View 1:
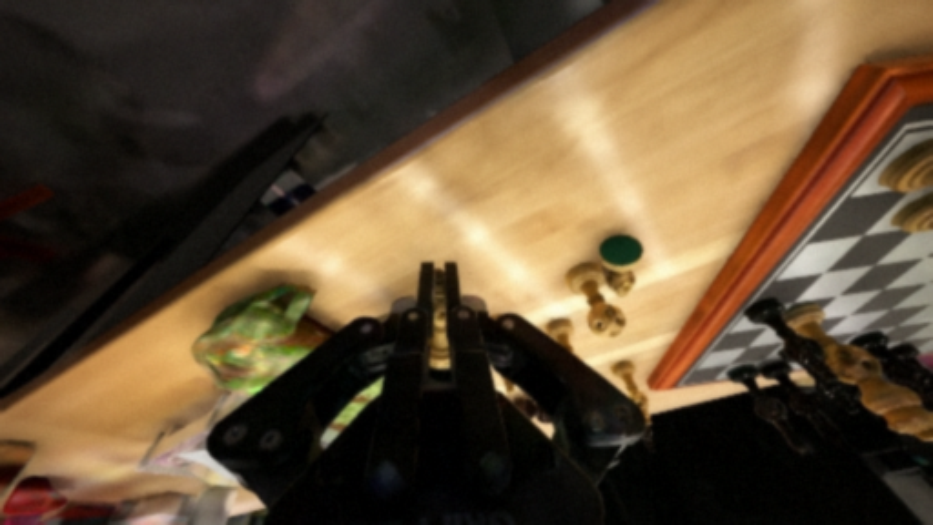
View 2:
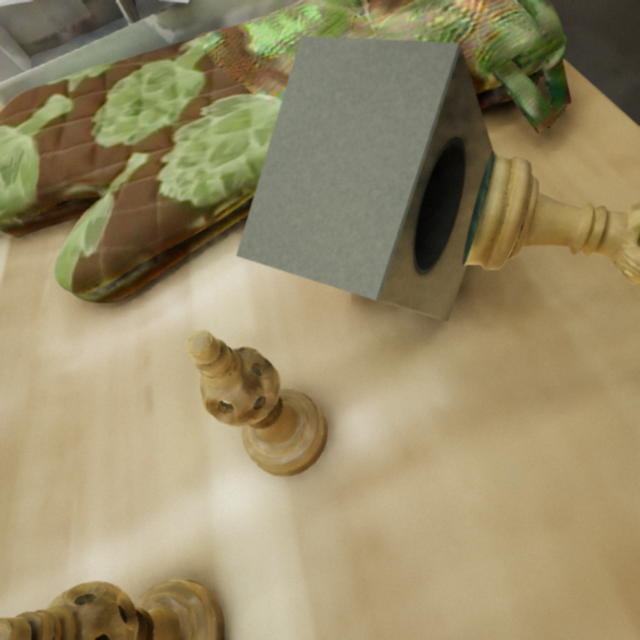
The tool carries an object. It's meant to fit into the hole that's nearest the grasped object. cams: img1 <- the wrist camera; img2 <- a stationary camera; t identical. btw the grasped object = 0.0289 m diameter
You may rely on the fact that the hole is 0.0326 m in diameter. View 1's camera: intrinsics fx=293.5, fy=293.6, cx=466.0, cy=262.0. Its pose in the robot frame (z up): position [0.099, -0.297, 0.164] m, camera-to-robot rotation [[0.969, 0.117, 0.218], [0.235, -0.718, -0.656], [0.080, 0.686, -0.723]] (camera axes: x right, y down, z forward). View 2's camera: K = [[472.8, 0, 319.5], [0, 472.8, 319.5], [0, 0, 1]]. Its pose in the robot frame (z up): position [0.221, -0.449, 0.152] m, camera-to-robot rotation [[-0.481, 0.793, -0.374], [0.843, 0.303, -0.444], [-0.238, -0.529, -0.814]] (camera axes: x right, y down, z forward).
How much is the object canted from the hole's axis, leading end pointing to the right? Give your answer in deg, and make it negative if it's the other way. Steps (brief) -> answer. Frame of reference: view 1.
Leading end at (442, 352)
50 mm back along its center line: (440, 295)
If it were straight, that would be at (458, 307)
The difference has a component of 21.8 px to the left
At about 1.71 px/mm, that's 21.8 / 1.71 = 12.7 mm
Its tail end leans asin(12.7 / 50) = 15° that way, so its leading end points to the right
Answer: 15
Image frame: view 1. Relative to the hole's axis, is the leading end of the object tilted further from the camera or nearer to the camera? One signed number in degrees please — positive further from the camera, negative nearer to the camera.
-7
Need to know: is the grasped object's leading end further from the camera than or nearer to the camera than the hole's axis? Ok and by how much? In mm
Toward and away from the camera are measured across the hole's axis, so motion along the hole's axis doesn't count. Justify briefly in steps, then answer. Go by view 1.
View 1: leading end at (442, 352), hole at (443, 358)
View 2: leading end at (476, 210), hole at (440, 209)
Let g be the gap along the axis, d the offset away from view 1's camera, and s the offset to the right in view 1
s ≈ -1.8 mm
In view 1 it looks 3.8 mm out along the axis: 0.51 g + 0.86 d + 0.01 s = 3.8
In view 2 it looks 8.7 mm out along the axis: 0.96 g + 0.14 d - 0.25 s = 8.7
Solving: g = 8.7 mm, d = -0.7 mm
Answer: 0.7 mm nearer
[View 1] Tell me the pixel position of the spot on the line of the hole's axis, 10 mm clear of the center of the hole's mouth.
(445, 351)
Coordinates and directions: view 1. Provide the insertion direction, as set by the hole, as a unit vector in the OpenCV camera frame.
[-0.23, 0.72, 0.66]
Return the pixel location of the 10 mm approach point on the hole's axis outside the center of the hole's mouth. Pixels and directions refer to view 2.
(479, 217)
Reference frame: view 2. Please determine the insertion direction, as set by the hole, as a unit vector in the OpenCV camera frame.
[-0.84, -0.30, 0.44]
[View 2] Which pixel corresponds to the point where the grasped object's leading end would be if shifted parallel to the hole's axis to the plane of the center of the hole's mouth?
(443, 203)
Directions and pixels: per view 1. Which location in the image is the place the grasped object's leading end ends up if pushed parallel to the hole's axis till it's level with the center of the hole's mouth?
(440, 358)
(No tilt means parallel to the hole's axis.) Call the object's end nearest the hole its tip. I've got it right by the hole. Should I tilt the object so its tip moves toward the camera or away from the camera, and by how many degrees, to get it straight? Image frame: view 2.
Tip away from the camera, 16°
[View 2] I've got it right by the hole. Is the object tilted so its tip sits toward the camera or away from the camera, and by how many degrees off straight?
Tip toward the camera, 16°
